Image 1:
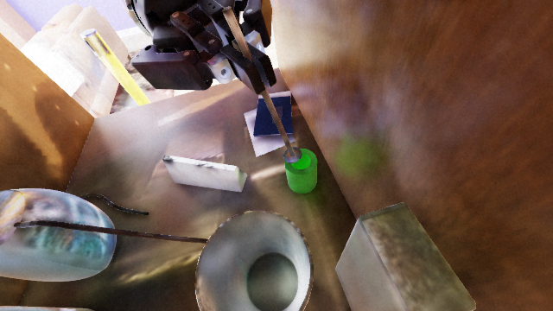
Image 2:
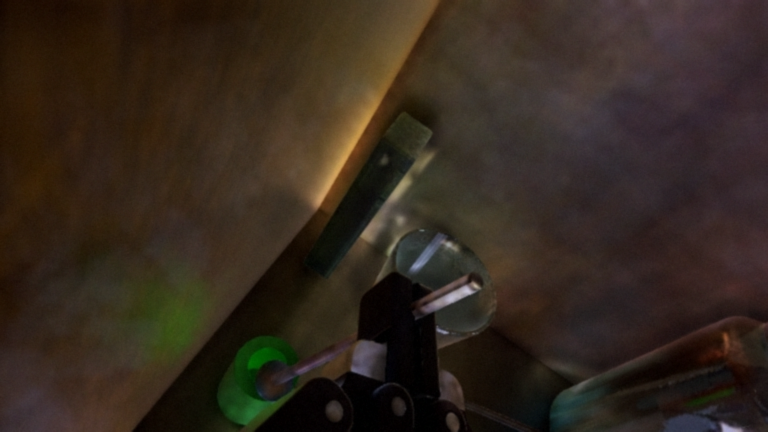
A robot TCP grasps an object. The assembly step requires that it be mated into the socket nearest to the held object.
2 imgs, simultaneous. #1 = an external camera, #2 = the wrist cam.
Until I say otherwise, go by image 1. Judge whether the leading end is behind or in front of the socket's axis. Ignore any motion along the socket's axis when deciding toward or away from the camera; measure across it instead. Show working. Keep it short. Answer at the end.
Image 1: leading end at [293, 155], socket at [300, 160]
Image 2: leading end at [273, 380], socket at [268, 367]
Let g be the gap along the axis, d the offset away from image 1's camera, and s the offset to the right in image 1
s ≈ -6.9 mm
In image 1 it looks 6.1 mm out along the axis: 0.57 g + 0.82 d + 0.02 s = 6.1
In image 2 it looks -3.3 mm out along the axis: 0.42 g - 0.9 d + 0.14 s = -3.3
Solving: g = 4.3 mm, d = 4.6 mm
Answer: Behind

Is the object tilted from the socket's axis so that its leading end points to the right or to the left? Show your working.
Leading end at [293, 155]
50 mm back along its center line: [277, 121]
If it were straight, that would be at [288, 119]
The difference has a component of 11.0 px to the left
At about 1.21 px/mm, that's 11.0 / 1.21 = 9.1 mm
Its top leans asin(9.1 / 50) = 10° that way, so its leading end points to the right
Answer: Right

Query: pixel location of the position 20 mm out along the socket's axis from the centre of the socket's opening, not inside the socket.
[299, 148]

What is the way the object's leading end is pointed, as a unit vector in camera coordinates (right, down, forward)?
[0.31, 0.57, 0.76]

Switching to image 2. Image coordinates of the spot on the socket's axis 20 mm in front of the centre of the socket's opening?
[280, 351]

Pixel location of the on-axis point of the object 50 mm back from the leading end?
[323, 355]

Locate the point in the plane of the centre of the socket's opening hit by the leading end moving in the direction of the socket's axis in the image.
[271, 383]

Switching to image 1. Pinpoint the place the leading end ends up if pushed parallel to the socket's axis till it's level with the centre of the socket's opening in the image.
[293, 158]

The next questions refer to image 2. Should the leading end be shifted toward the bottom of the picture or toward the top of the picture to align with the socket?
Up

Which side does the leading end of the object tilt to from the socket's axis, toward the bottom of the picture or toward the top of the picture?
Up

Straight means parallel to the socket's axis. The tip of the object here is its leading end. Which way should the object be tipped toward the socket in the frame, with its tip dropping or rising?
dropping
